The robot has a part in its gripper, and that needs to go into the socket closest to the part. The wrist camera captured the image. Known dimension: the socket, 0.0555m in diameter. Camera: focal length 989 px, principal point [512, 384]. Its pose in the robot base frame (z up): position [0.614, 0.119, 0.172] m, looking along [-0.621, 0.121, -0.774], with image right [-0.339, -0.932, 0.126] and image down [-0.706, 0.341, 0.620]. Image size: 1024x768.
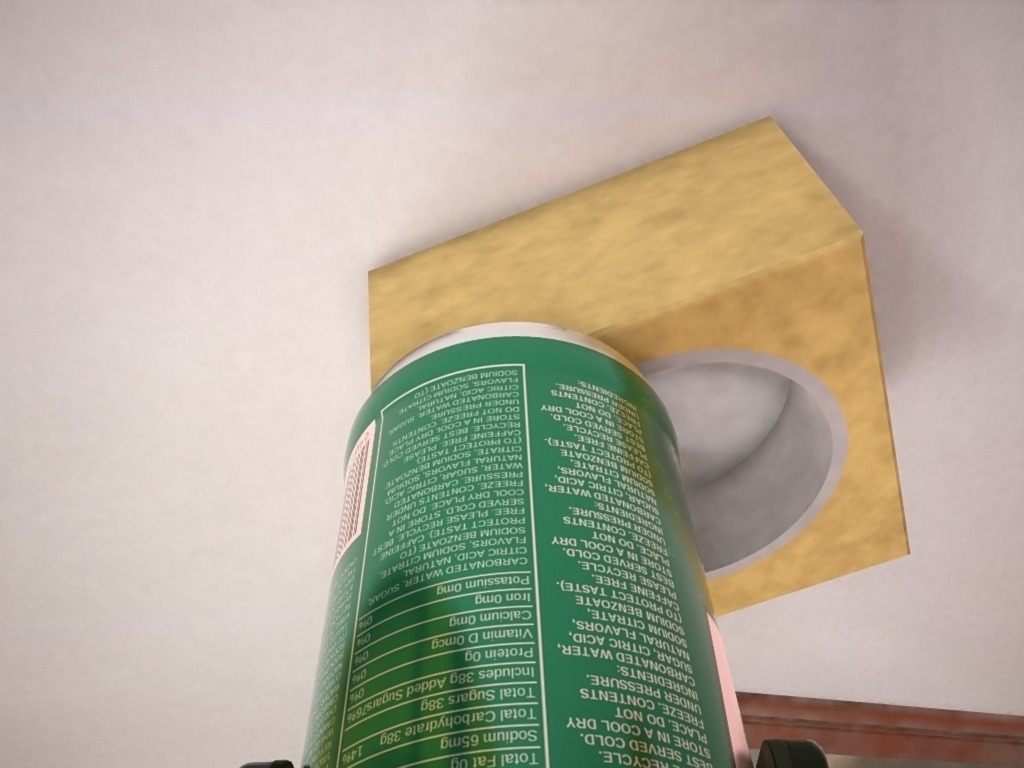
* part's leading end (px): [511, 440]
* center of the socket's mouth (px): [686, 481]
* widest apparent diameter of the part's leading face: 305 px
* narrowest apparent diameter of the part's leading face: 219 px
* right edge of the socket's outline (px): [832, 440]
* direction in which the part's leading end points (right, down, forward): [-0.03, -0.65, 0.76]
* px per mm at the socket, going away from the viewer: 3.7
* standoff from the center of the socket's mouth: 3.2 mm
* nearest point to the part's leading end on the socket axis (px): [691, 493]
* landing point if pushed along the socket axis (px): [509, 427]
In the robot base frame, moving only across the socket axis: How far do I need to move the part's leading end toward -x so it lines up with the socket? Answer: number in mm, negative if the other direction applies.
+27.2
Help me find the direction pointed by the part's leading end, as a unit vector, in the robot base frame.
[0.00, -0.11, -0.99]
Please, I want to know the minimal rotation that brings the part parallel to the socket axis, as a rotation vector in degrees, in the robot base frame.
[6, 0, 0]
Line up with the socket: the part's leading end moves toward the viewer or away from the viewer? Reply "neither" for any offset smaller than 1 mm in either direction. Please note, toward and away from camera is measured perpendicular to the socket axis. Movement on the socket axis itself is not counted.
away
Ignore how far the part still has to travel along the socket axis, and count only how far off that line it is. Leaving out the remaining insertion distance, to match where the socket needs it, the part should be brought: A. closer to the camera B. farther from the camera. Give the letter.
B
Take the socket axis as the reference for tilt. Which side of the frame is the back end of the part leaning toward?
Left
